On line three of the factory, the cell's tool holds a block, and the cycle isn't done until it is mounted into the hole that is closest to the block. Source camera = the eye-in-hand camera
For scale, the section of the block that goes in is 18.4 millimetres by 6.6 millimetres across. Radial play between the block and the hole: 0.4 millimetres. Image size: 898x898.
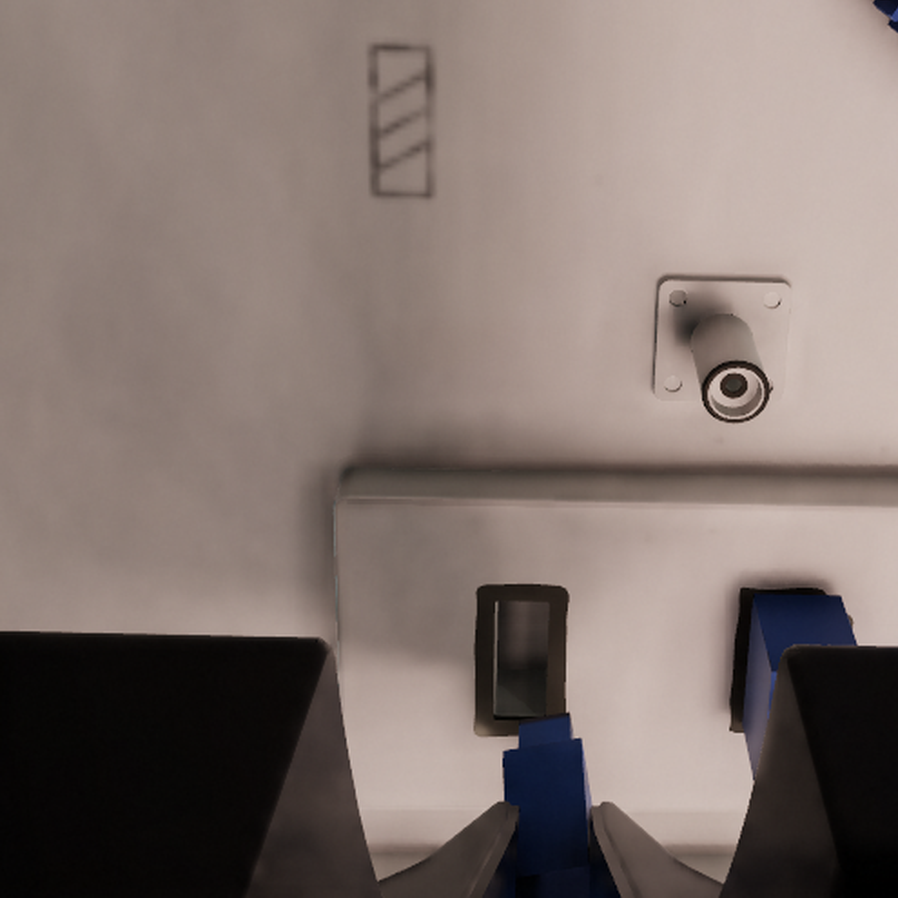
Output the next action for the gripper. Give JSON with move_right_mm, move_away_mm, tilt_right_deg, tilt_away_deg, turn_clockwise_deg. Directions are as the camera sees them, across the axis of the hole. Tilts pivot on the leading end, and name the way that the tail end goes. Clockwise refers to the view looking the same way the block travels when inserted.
{"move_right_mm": -5.1, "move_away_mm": -6.7, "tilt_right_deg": 0, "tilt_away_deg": 13, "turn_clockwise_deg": 10}
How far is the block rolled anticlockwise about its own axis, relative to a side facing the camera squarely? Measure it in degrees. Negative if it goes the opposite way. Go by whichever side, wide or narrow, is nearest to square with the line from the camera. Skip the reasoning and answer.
9
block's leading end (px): [555, 784]
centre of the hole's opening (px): [520, 661]
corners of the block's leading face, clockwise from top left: [518, 719], [570, 711], [591, 847], [541, 856]
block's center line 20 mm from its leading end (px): [554, 880]
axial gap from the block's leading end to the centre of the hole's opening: 15 mm
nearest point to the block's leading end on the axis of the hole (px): [516, 740]
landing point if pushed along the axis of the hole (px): [556, 703]
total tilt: 13°
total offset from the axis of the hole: 8 mm
